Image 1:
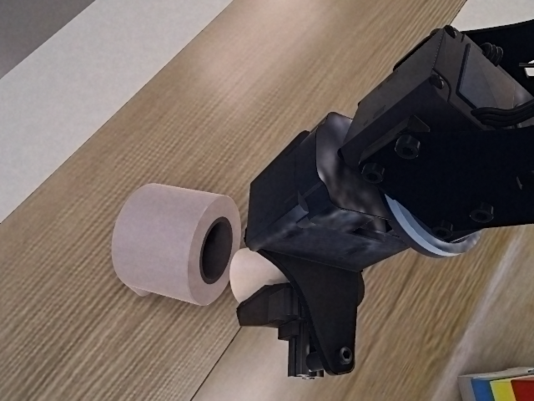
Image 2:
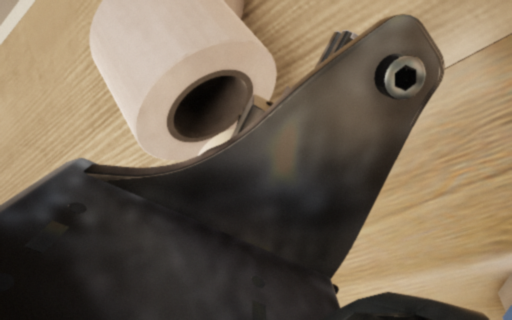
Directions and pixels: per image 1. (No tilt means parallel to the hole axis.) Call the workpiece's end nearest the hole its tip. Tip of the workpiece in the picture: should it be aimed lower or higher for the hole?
higher
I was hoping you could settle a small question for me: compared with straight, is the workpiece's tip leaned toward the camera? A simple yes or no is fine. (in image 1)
No
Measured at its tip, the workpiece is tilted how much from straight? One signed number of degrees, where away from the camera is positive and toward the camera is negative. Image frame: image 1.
+11.9°
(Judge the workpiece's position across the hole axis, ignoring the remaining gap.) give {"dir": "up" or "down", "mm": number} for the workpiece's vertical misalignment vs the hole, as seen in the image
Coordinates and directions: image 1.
{"dir": "down", "mm": 10}
